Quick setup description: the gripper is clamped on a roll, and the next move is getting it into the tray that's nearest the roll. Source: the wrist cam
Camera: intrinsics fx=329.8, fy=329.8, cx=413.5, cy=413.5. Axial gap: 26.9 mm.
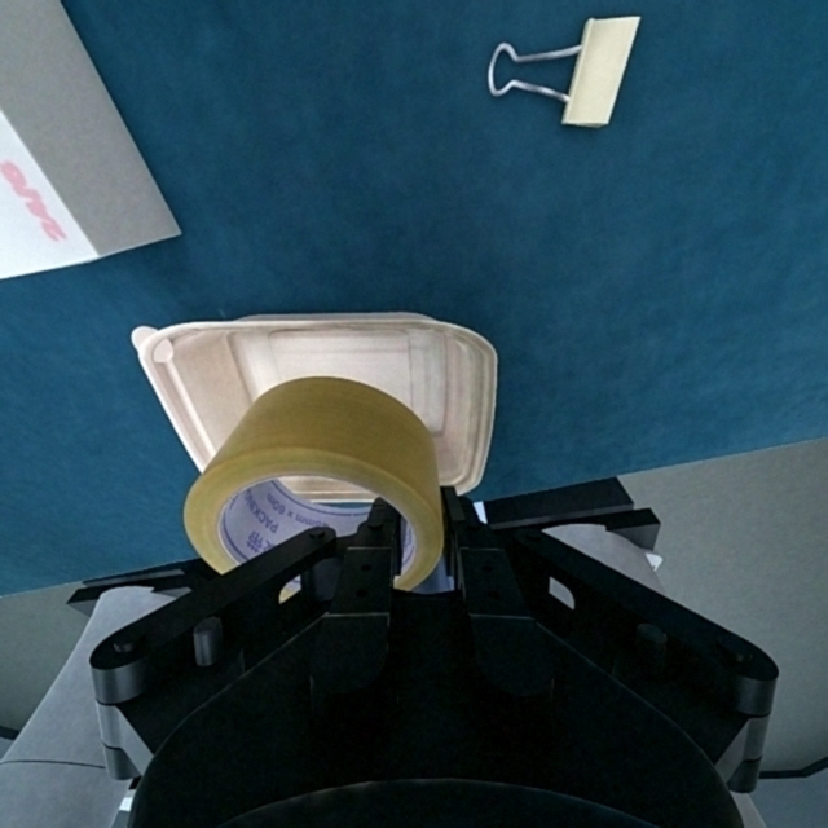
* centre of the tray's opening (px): [333, 429]
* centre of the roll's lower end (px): [340, 460]
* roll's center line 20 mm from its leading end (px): [332, 489]
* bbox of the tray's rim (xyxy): [130, 322, 497, 500]
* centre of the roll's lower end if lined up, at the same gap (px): [322, 460]
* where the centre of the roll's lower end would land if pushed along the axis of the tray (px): [348, 428]
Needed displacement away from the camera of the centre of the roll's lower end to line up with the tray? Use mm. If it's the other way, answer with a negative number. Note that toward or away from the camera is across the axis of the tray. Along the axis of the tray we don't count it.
+3.6
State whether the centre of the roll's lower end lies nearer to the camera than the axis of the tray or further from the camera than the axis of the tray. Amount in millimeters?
3.6 mm nearer
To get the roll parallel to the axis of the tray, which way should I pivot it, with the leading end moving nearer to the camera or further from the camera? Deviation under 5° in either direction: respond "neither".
neither
